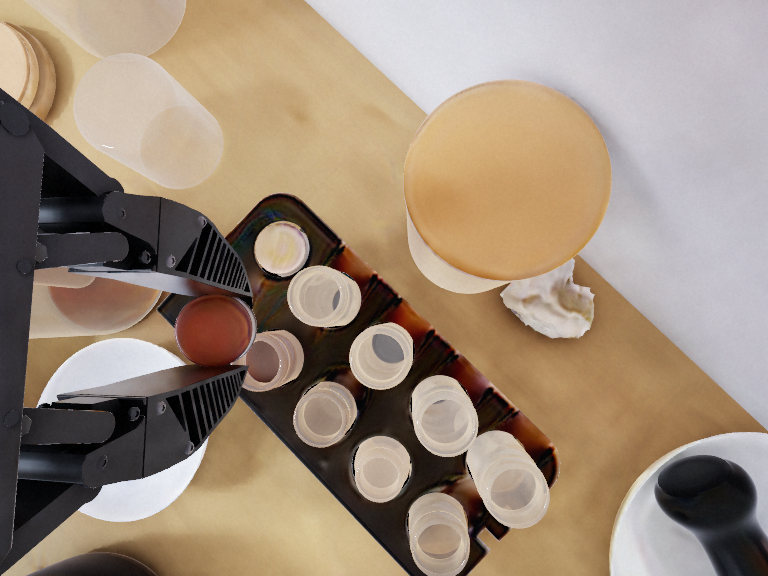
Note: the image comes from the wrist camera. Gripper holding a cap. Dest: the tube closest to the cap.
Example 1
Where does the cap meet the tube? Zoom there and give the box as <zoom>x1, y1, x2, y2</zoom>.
<zoom>160, 220, 370, 430</zoom>
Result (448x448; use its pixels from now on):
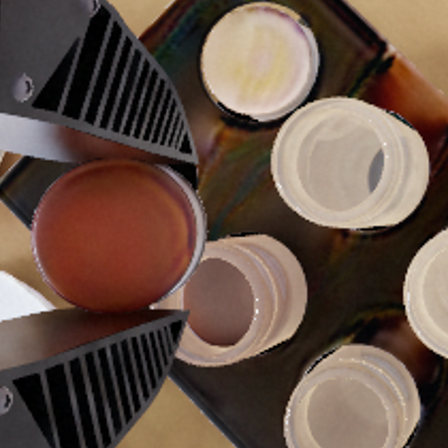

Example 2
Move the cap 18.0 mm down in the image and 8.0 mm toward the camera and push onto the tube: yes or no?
No. Tilt the cap's back end 3° up in the image and 15° away from the camera, pivoting on its leading end. Then make that move, and guide it straight on.

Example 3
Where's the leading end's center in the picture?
[128, 232]

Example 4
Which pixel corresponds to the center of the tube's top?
[205, 306]

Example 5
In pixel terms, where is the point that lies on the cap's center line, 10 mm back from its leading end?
[119, 234]

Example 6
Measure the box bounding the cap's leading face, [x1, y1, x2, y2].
[47, 157, 206, 308]

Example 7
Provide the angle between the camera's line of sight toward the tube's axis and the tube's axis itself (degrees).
21°

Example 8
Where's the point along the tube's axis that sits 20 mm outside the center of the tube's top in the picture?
[167, 317]

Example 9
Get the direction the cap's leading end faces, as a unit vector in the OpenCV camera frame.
[-0.20, 0.06, 0.98]

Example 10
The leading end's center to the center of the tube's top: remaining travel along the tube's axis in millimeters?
14.9 mm

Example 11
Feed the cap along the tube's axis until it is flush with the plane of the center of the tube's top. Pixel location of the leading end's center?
[159, 230]

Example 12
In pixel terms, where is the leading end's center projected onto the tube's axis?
[178, 314]

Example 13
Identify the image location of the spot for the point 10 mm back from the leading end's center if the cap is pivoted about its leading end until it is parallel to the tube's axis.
[104, 233]
